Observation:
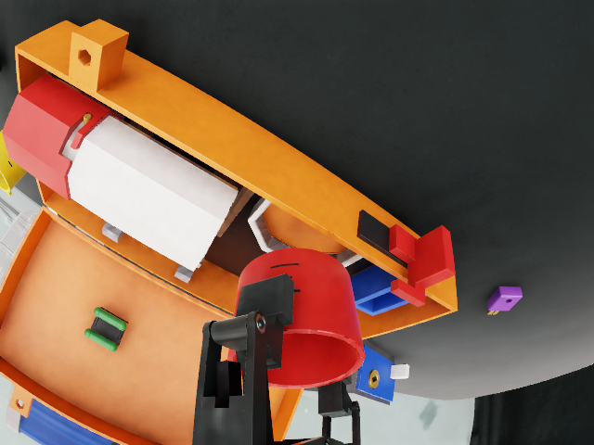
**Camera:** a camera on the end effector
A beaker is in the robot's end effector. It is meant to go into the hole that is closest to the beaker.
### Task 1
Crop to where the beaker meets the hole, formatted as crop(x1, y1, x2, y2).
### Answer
crop(200, 160, 440, 400)
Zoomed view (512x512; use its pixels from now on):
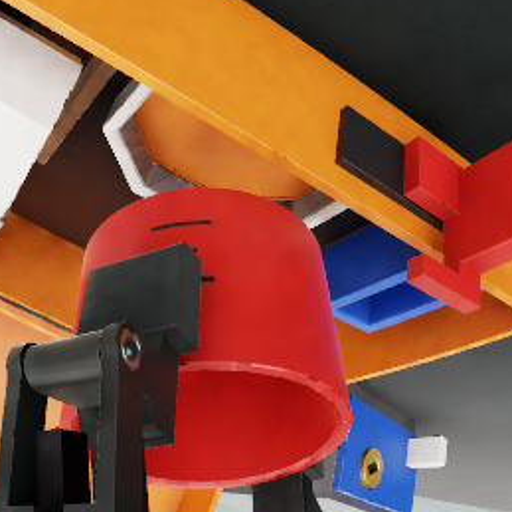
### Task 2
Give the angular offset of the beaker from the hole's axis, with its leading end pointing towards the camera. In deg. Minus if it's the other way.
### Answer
-15
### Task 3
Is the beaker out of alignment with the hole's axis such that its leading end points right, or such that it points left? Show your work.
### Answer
Leading end at (202, 275)
30 mm back along its center line: (205, 386)
If it were straight, that would be at (171, 395)
The difference has a component of 29.3 px right
At about 4.83 px/mm, that's 29.3 / 4.83 = 6.1 mm
Its tail end leans asin(6.1 / 30) = 12° that way, so its leading end points left
Answer: left
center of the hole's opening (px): (231, 166)
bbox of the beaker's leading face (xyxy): [83, 186, 321, 342]
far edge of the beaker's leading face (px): (191, 342)
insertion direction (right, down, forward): [0.22, -0.74, 0.63]
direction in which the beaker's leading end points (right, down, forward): [-0.02, -0.59, 0.80]
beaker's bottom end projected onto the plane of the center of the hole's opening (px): (230, 166)
